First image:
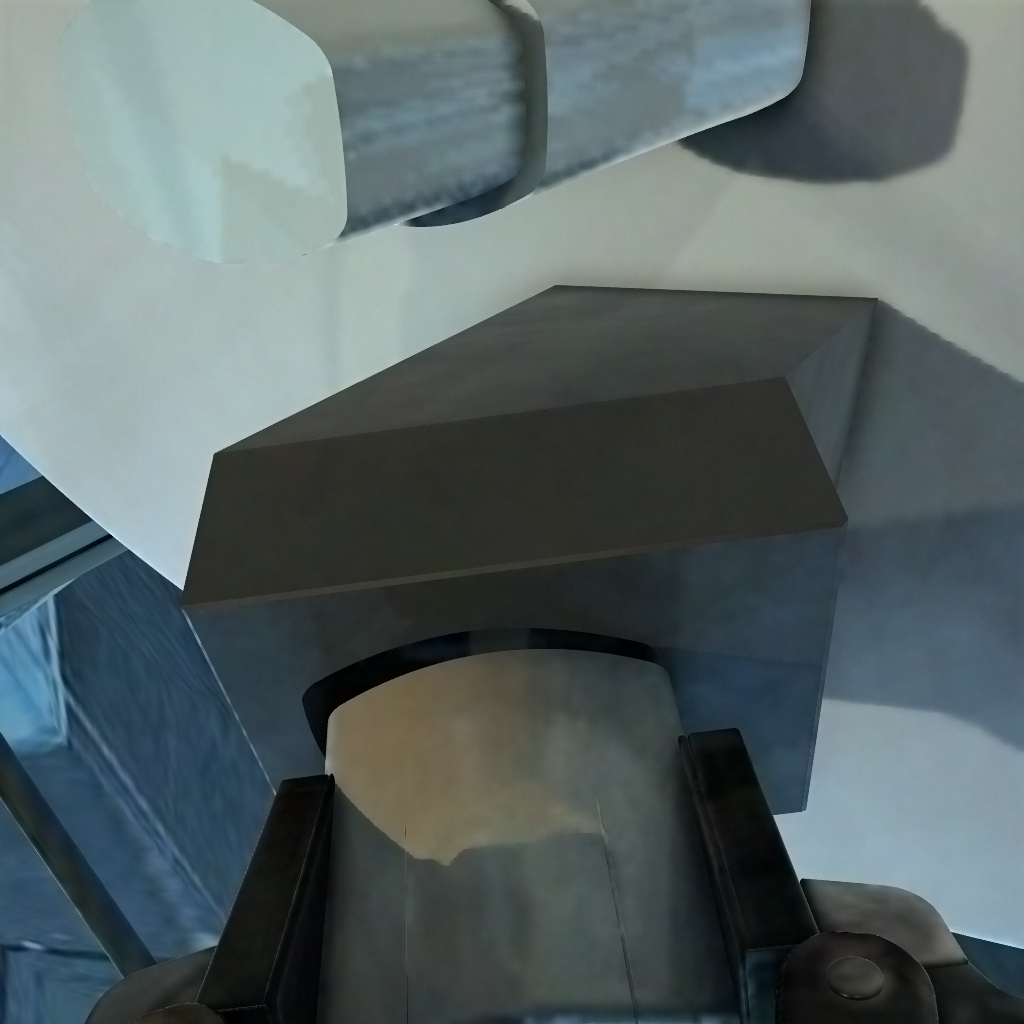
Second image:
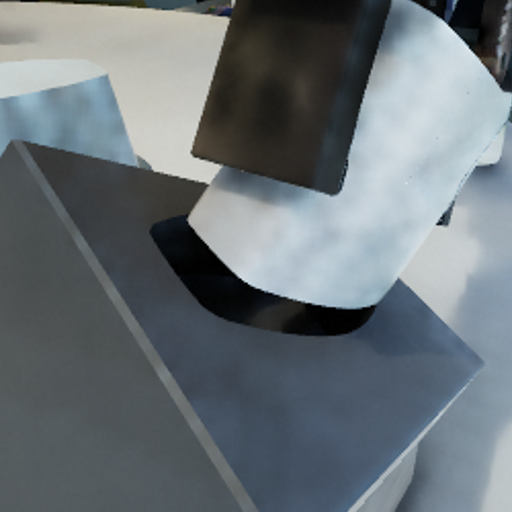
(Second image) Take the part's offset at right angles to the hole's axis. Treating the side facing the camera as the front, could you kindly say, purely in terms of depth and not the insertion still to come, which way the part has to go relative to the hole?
Toward the front

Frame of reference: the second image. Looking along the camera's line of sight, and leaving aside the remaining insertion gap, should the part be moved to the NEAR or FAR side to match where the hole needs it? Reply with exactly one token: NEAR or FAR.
NEAR

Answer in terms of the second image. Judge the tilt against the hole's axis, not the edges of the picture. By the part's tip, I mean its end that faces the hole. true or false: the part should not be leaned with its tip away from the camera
false

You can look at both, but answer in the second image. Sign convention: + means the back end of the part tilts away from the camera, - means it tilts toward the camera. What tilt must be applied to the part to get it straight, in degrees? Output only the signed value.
-2

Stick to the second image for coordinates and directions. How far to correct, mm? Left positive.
1 mm

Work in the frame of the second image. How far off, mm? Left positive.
-1 mm

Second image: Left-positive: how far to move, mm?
1 mm

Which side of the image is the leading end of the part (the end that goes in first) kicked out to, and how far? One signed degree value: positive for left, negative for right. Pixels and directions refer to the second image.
-3°

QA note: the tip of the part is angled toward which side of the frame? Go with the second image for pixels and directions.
Right

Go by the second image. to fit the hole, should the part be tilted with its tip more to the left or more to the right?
left
